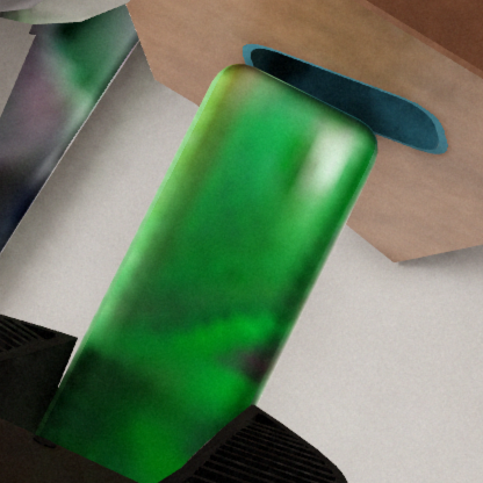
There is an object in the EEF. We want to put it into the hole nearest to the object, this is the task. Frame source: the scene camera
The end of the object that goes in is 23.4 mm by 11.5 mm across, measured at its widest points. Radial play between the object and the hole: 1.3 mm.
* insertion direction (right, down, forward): [0.43, -0.85, 0.31]

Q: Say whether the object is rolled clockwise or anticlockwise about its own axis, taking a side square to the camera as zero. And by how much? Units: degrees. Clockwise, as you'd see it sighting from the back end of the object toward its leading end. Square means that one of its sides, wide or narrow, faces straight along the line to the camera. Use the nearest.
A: anticlockwise, 2°

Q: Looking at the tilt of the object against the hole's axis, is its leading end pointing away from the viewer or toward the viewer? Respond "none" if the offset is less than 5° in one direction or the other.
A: none
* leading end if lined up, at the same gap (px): [338, 112]
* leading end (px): [305, 99]
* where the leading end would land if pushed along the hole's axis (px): [312, 86]
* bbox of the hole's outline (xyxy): [244, 40, 443, 157]
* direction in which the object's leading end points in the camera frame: [0.44, -0.85, 0.31]
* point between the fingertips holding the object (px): [123, 470]

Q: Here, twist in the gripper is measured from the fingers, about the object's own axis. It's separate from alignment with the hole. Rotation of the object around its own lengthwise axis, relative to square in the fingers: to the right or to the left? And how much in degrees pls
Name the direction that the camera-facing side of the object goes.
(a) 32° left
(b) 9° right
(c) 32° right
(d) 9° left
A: b

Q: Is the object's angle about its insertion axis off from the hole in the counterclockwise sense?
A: No.
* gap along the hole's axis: 0.0019 m

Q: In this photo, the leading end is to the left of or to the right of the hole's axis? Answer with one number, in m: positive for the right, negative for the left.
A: -0.0044

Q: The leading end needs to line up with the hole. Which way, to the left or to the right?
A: right
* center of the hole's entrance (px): [344, 99]
